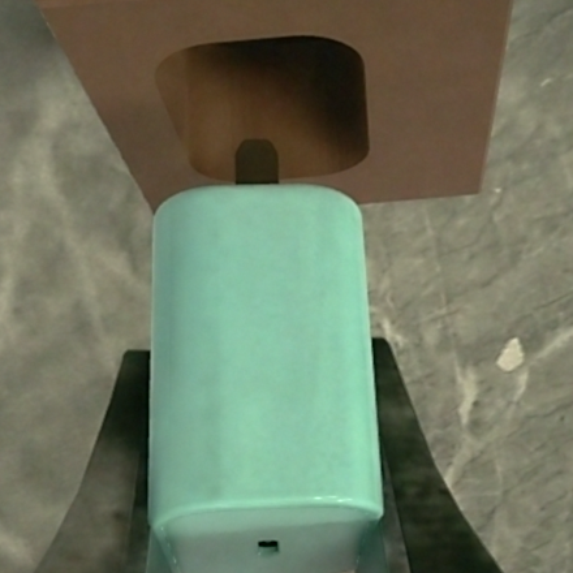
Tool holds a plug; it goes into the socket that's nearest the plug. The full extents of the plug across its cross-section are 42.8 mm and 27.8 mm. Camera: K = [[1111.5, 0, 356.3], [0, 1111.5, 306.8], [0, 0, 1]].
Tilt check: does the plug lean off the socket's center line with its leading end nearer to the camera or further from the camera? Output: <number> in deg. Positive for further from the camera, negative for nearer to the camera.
7
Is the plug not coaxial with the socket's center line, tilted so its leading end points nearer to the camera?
No
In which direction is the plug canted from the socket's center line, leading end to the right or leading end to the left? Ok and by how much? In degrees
Right, 1°
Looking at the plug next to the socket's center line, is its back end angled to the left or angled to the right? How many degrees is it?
Left, 1°
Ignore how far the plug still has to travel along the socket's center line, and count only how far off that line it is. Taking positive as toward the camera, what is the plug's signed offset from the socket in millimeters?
-4.4 mm
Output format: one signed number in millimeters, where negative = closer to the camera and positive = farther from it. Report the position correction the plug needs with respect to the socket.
-4.4
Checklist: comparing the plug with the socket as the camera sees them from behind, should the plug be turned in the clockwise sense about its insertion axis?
No
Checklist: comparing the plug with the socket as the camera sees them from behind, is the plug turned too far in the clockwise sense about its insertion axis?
Yes
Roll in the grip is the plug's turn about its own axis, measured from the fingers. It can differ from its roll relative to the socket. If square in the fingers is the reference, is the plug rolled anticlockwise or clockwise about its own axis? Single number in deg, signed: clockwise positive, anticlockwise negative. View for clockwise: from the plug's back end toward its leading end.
-1
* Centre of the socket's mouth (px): (270, 118)
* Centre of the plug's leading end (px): (257, 164)
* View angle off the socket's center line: 62°
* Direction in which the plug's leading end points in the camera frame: [-0.06, -0.91, 0.42]
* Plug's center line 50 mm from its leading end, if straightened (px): (275, 497)
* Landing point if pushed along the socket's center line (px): (255, 132)
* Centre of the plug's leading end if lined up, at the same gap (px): (272, 150)
